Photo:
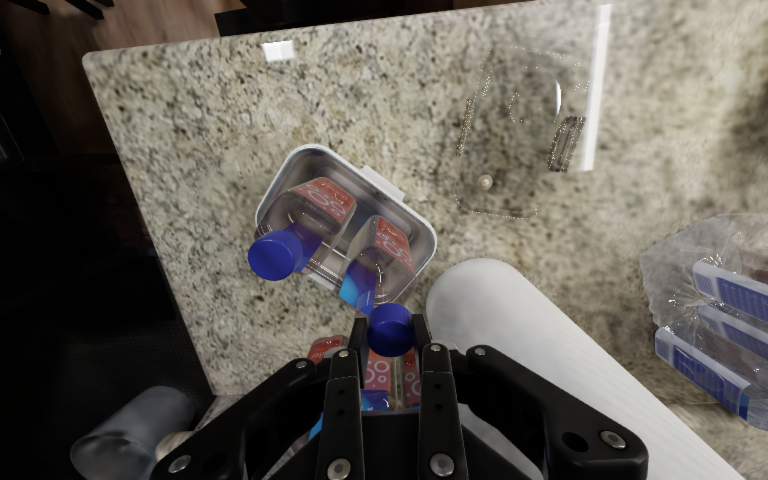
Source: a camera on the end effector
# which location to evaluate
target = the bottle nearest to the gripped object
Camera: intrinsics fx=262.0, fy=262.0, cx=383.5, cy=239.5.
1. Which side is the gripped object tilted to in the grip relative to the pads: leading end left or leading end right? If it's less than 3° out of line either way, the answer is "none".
none
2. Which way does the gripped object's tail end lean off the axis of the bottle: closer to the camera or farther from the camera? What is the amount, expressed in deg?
3.6° farther
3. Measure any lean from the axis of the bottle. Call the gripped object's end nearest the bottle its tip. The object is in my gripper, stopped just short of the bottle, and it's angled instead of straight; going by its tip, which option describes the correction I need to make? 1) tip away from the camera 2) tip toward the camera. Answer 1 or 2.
1
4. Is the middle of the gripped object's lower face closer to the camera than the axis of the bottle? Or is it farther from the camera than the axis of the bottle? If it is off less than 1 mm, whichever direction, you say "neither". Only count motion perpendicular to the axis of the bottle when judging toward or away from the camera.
Closer
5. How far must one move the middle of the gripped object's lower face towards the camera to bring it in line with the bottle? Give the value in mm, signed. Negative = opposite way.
-4
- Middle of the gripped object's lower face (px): (390, 322)
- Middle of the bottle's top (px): (372, 321)
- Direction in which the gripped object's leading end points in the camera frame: [0.00, -0.38, 0.92]
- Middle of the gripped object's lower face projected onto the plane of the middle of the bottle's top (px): (390, 316)
